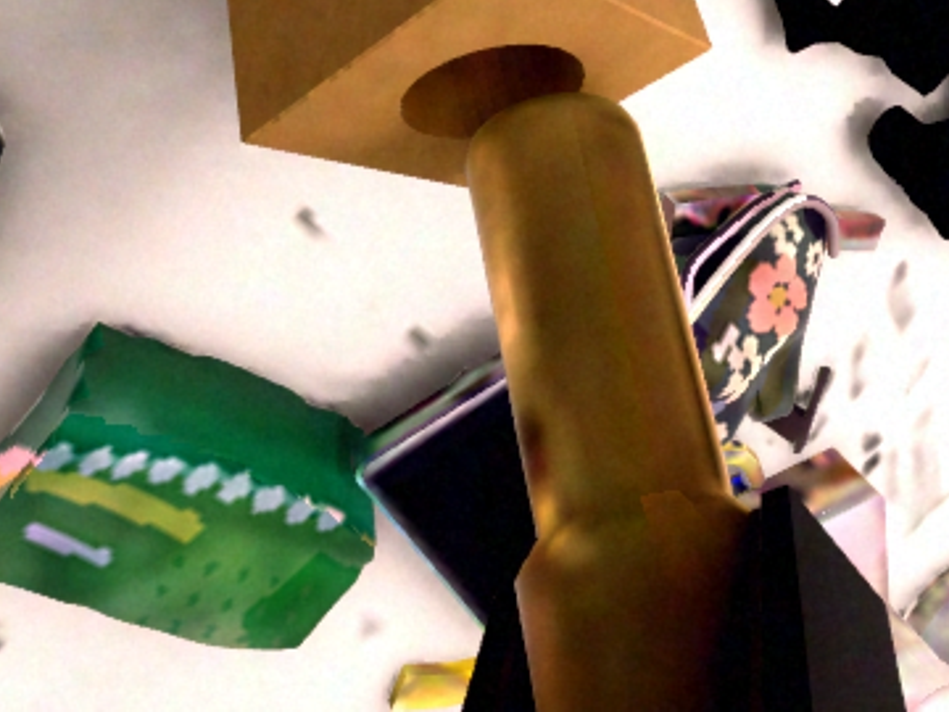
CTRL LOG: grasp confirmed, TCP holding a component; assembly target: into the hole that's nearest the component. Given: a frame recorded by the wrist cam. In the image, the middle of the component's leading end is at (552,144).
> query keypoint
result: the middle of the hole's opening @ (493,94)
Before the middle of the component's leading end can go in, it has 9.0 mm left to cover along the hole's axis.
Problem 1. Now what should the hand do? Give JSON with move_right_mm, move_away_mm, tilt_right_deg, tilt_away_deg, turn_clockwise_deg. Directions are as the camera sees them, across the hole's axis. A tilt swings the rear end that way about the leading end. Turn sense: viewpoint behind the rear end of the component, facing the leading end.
{"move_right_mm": -8.2, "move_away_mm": -7.8, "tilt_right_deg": 3, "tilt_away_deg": 10, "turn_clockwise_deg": 0}
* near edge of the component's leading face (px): (541,93)
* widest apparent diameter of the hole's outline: 189 px
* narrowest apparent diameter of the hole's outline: 86 px
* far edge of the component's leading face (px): (560,188)
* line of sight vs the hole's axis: 63 degrees
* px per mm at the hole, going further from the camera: 2.5
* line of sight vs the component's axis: 56 degrees
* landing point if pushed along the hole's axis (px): (540,102)
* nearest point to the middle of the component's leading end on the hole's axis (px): (504,138)
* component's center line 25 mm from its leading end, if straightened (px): (585,272)
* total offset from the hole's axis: 11 mm
